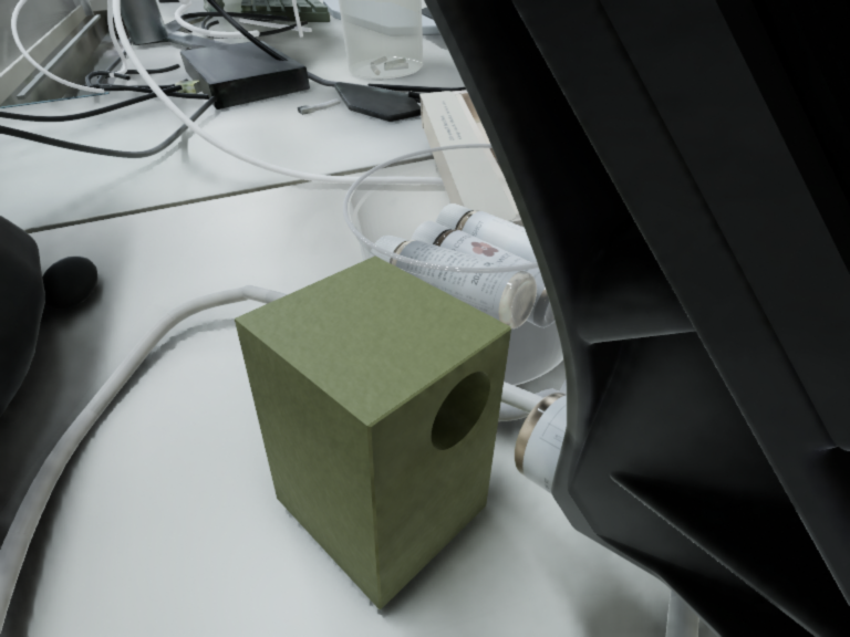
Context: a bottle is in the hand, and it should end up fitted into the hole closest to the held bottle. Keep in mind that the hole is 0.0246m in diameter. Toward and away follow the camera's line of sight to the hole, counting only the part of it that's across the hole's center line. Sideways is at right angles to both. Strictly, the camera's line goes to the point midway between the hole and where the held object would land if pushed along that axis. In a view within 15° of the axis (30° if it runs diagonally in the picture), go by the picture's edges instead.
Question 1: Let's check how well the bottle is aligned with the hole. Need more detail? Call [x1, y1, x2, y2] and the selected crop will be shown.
[400, 320, 600, 520]
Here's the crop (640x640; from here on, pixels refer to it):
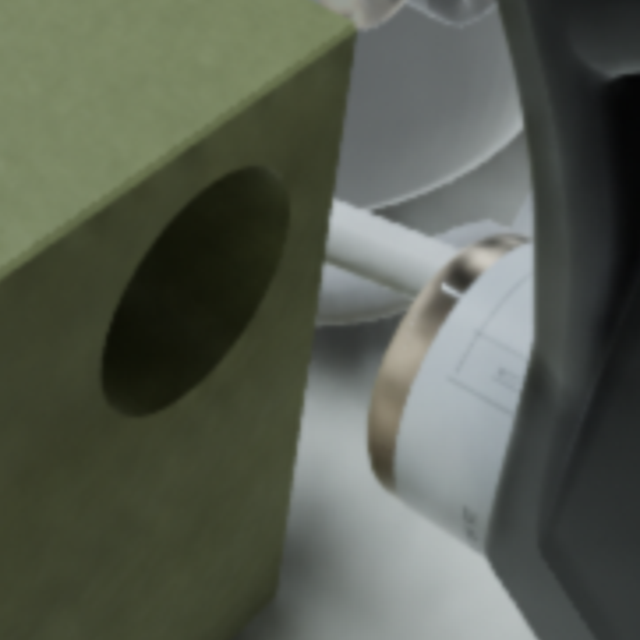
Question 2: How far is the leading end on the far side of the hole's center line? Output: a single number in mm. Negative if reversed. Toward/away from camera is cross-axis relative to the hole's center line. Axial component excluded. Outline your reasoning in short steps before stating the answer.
Leading end at (445, 356), hole at (199, 292)
Gap along the axis ≈ 19.9 mm
Pushed straight in, it lands at (256, 235)
Its miss has a component of 16.8 px away from the camera
Scale that way ≈ 4.93 px/mm
Offset = 16.8 / 4.93 = 3.4 mm
So: 3.4
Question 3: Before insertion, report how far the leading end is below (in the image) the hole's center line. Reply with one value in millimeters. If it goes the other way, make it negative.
-6.8
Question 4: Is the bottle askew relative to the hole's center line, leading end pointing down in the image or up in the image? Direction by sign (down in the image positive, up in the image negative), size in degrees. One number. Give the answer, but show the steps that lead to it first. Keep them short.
Leading end at (445, 356)
10 mm back along its center line: (553, 417)
If it were straight, that would be at (553, 425)
The difference has a component of 6.8 px up in the image
At about 12.9 px/mm, that's 6.8 / 12.9 = 0.5 mm
Its back end leans asin(0.5 / 10) = 3° that way, so its leading end points down in the image
So: 3
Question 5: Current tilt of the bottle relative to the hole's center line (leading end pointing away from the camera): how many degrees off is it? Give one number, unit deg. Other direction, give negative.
6
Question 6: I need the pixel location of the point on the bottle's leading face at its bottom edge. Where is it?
(375, 484)
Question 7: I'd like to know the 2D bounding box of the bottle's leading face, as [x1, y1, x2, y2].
[356, 225, 527, 486]
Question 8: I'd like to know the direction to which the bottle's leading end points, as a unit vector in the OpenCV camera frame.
[-0.69, -0.33, 0.64]
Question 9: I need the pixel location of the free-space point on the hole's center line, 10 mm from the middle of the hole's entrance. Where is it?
(291, 355)
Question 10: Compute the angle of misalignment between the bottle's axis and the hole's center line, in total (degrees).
7°
